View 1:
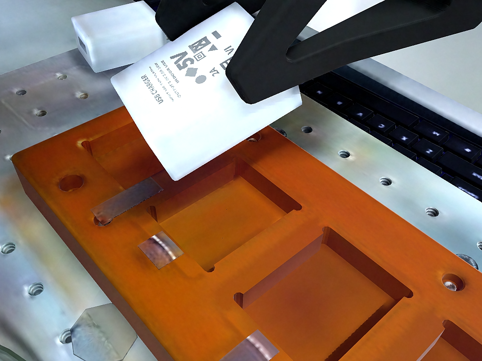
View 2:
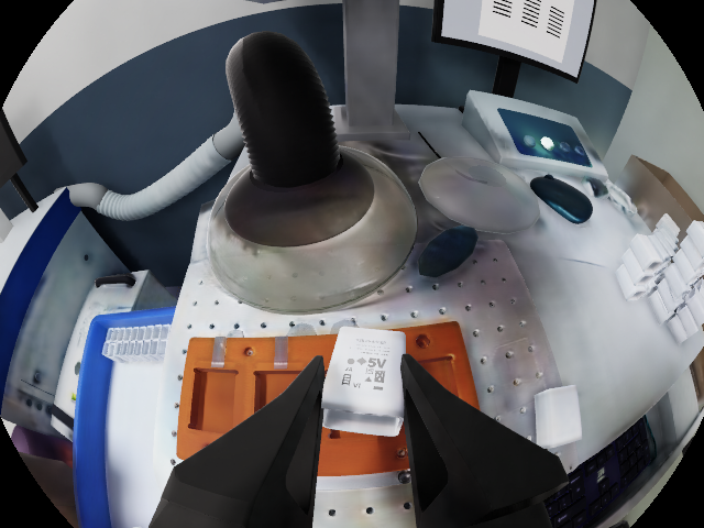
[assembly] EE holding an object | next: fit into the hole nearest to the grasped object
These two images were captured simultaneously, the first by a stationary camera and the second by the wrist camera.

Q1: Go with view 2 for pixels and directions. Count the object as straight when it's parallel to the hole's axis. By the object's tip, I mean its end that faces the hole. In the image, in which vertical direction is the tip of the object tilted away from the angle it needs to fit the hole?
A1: Down
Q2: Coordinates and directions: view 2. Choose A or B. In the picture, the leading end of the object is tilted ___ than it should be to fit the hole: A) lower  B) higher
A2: A
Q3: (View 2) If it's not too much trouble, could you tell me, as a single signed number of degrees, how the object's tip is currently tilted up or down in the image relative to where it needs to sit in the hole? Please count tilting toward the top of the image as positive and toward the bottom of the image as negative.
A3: -19°
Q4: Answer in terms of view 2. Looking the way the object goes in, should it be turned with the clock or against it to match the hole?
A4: Against it
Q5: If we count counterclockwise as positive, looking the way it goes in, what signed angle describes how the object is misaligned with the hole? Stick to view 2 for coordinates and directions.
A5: -13°
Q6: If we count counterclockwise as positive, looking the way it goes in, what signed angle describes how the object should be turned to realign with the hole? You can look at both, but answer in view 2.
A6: 13°
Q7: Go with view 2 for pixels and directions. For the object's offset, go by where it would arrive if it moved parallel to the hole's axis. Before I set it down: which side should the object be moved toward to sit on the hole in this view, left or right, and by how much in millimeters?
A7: Left, 5 millimeters
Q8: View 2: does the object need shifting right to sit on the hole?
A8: no
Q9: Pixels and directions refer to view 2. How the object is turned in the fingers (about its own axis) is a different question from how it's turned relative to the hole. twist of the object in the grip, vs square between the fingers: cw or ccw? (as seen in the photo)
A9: cw
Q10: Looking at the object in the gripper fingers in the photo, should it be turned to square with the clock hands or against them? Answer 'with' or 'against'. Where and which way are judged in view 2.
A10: against
